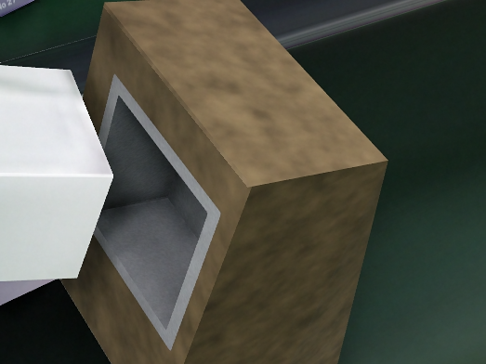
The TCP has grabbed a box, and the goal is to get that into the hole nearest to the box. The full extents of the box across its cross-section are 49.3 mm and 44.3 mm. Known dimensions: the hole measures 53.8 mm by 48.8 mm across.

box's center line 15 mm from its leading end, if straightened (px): (28,180)
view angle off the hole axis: 61 degrees
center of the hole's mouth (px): (142,213)

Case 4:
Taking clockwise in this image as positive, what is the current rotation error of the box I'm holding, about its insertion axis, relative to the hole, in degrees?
+2°

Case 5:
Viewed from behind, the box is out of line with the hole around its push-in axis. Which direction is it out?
Clockwise
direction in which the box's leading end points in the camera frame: [0.84, -0.02, 0.53]
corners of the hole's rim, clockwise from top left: (118,94), (208,213), (166,330), (88,212)
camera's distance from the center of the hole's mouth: 31.0 cm
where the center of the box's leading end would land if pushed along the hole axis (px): (96,169)
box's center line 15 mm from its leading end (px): (26,173)

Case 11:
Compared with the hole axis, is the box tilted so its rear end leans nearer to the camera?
no

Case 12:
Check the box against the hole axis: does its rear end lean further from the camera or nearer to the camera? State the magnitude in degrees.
further, 5 degrees

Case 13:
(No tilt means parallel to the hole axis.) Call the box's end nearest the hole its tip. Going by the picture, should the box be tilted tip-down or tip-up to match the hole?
tip-up

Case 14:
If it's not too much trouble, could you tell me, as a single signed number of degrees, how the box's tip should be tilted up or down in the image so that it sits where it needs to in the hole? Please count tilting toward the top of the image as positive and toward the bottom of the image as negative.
+9°

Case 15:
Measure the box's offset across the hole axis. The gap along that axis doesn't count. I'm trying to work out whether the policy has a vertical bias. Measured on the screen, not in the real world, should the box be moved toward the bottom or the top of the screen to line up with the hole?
Bottom

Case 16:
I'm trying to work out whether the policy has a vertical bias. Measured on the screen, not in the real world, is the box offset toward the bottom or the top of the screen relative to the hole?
Top

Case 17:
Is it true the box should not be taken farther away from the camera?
Yes

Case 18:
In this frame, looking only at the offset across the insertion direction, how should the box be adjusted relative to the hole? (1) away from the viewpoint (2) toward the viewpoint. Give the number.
2
